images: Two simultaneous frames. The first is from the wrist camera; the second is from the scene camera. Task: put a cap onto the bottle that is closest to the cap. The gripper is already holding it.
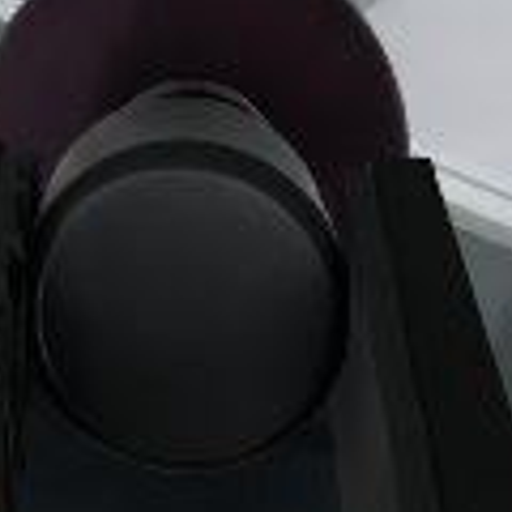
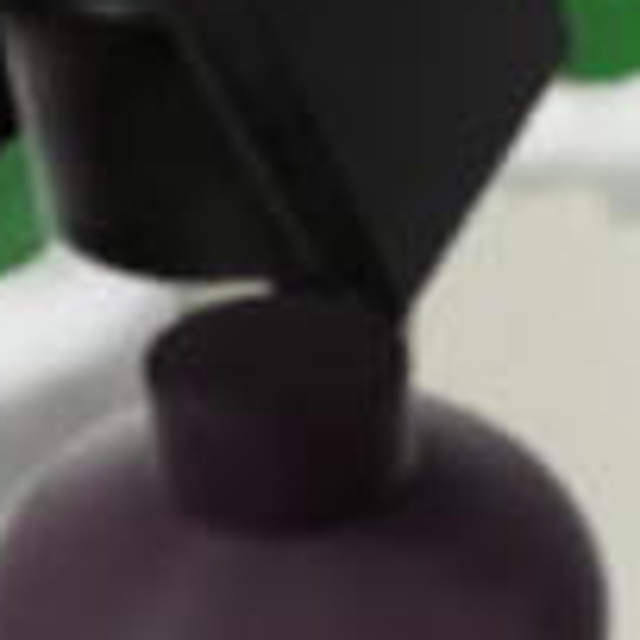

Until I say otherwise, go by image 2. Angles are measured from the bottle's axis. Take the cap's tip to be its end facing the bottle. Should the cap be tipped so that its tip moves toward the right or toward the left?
Its tip should move toward the left.
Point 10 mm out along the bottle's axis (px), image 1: [193, 206]
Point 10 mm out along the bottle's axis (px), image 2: [271, 267]
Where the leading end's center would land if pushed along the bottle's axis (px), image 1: [179, 200]
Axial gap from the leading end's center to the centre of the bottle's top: 19 mm
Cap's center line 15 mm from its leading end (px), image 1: [182, 284]
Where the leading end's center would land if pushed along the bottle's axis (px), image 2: [255, 360]
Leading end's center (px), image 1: [181, 238]
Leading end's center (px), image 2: [239, 183]
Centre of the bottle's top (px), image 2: [278, 357]
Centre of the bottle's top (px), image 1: [191, 188]

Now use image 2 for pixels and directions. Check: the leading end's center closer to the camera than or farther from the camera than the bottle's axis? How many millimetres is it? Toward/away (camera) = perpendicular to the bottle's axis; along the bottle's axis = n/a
0 mm

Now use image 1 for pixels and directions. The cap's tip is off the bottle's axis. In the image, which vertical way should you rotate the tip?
Down

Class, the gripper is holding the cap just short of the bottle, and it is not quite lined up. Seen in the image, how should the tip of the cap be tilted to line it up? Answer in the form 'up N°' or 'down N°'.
down 3°
